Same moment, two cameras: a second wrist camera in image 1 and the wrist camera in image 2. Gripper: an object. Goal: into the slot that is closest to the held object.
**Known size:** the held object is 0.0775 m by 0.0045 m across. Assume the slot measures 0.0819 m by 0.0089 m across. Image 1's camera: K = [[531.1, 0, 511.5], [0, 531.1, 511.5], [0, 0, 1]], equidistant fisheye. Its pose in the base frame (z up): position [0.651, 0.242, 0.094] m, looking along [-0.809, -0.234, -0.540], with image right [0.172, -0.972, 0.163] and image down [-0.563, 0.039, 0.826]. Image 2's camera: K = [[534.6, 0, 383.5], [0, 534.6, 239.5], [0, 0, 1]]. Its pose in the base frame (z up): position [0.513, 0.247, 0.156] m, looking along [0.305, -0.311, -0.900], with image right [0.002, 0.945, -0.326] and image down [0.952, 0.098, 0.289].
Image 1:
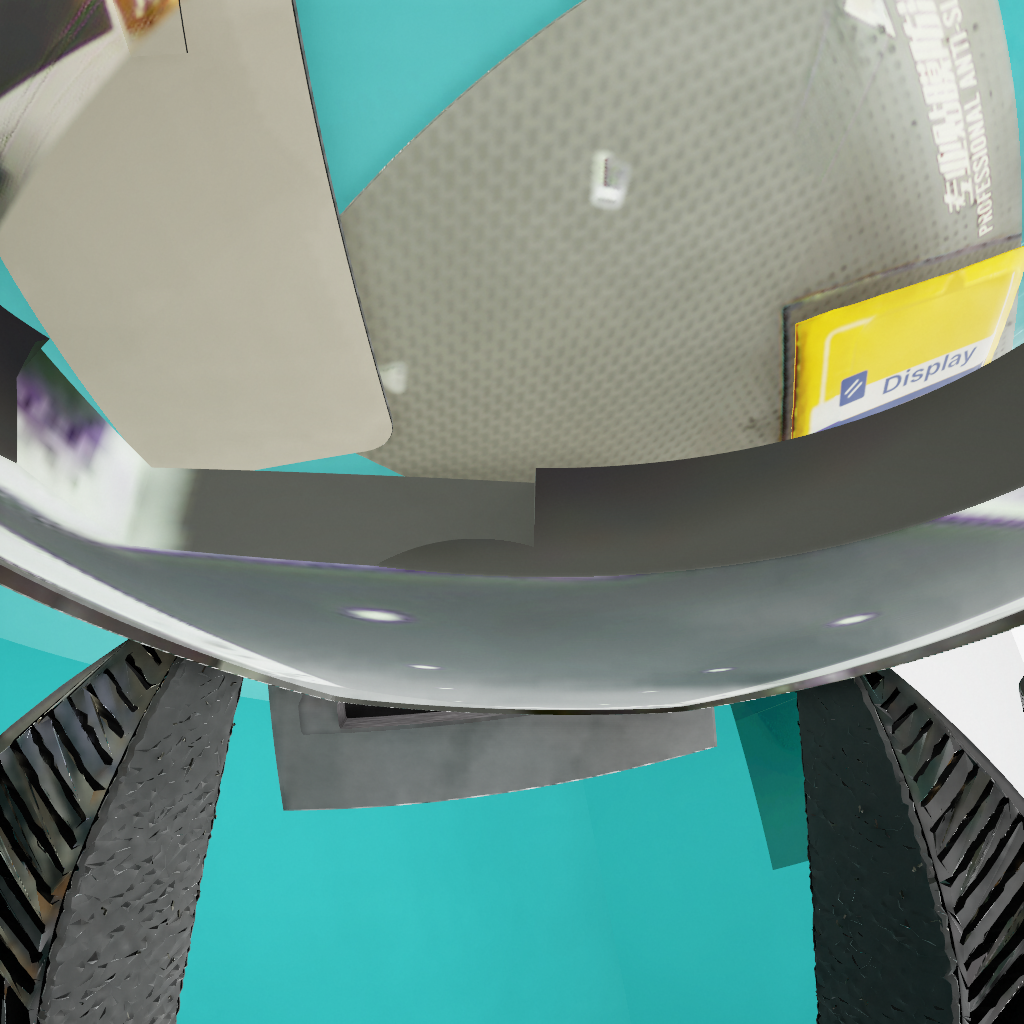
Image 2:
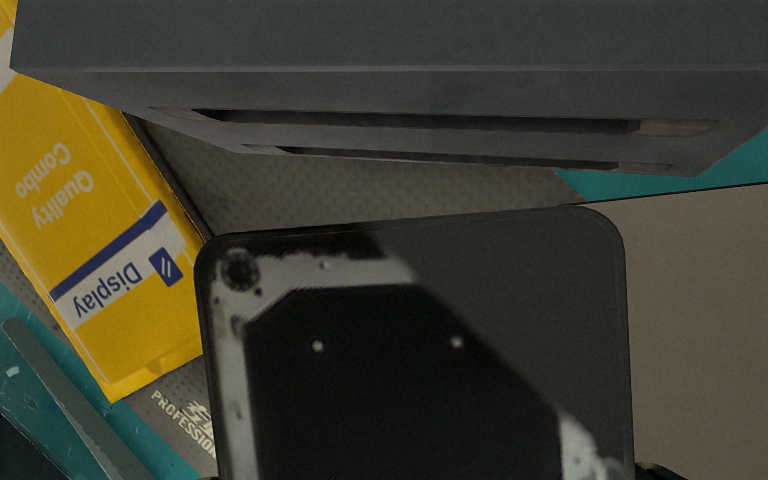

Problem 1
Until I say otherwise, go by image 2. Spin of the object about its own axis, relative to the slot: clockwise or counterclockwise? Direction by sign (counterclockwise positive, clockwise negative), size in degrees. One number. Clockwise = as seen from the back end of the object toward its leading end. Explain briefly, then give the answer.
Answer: Across its leading end, its midline runs from (214, 233) to (592, 203)
Matched to the slot, that would run from (228, 230) to (596, 205)
So it's rolled about 9° clockwise
=> -9
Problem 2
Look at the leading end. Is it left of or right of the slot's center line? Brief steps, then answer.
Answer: Leading end at (391, 219), slot at (392, 120)
Gap along the axis ≈ 17.8 mm
Pushed straight in, it lands at (402, 121)
Its miss has a component of 9.7 px right
Scale that way ≈ 5.54 px/mm
Offset = 9.7 / 5.54 = 1.8 mm
=> right
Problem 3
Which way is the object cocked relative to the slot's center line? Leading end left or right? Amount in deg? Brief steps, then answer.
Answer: Leading end at (391, 219)
30 mm back along its center line: (405, 380)
If it were straight, that would be at (372, 386)
The difference has a component of 32.8 px right
At about 5.51 px/mm, that's 32.8 / 5.51 = 6.0 mm
Its back end leans asin(6.0 / 30) = 12° that way, so its leading end points left
=> left, 12°
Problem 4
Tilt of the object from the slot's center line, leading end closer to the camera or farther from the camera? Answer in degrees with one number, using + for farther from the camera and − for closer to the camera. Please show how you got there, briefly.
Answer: If it were straight, the object would be seen about 86° from end-on
It's seen about 93° from end-on
Its back end leans 93 - 86 = 7° farther from the camera, so its leading end points closer to the camera
=> -7
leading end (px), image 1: (510, 704)
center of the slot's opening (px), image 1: (501, 697)
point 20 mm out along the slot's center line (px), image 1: (520, 706)
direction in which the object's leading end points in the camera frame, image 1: [-0.05, 0.40, 0.91]
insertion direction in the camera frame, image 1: [-0.22, 0.24, 0.95]
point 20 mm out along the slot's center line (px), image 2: (380, 230)
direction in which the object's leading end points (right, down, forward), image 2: [-0.09, -0.99, -0.10]
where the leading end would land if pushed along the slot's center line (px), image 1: (495, 696)
